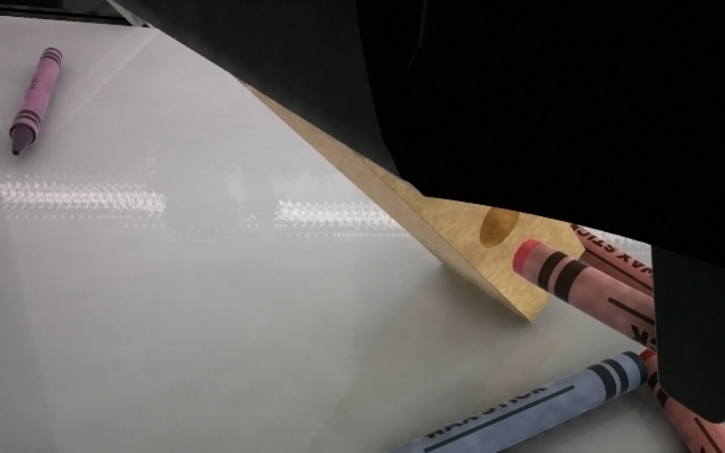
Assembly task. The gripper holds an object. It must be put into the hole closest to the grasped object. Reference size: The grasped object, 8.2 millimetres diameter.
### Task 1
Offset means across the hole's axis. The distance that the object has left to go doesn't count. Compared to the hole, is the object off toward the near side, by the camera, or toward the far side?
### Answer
Toward the far side, 2.8 mm.
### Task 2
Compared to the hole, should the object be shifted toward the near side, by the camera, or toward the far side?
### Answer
Toward the near side, 2.8 mm.
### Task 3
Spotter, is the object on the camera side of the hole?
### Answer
No
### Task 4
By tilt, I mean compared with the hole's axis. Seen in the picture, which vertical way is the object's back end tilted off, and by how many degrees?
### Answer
Up, 3°
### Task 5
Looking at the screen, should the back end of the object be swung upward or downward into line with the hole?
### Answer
downward
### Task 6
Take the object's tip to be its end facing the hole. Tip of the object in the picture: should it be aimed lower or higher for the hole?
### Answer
higher
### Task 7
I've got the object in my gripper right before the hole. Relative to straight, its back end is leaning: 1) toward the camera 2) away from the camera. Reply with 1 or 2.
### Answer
1
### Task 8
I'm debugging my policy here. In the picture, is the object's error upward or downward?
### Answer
Downward
